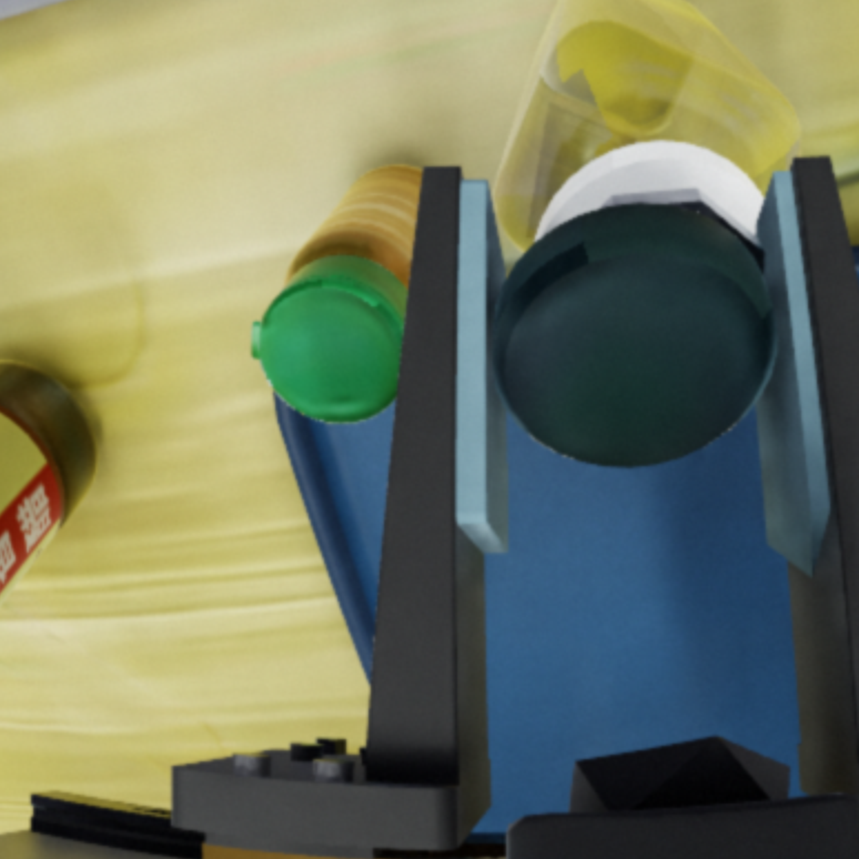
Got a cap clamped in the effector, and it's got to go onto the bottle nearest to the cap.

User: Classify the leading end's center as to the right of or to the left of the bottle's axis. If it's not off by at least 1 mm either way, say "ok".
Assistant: Left
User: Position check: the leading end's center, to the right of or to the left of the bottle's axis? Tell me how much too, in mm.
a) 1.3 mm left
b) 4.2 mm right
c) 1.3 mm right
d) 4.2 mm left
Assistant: d
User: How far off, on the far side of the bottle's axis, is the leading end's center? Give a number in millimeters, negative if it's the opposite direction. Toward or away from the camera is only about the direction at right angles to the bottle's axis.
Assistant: 0.2
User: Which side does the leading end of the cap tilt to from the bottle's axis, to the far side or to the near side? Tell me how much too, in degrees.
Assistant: 9° to the near side
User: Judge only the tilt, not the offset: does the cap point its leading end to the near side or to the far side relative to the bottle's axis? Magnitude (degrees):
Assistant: 9° to the near side
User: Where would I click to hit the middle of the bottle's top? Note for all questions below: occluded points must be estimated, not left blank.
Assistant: (664, 304)
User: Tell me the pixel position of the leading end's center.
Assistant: (631, 324)
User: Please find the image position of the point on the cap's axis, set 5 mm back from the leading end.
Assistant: (634, 347)
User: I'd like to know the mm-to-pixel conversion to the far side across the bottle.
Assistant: 7.7
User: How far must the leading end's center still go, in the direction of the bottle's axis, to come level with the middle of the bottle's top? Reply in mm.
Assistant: 4.2 mm
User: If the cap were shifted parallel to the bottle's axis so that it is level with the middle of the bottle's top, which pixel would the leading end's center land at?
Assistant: (630, 310)
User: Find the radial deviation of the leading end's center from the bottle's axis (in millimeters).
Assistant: 4.2
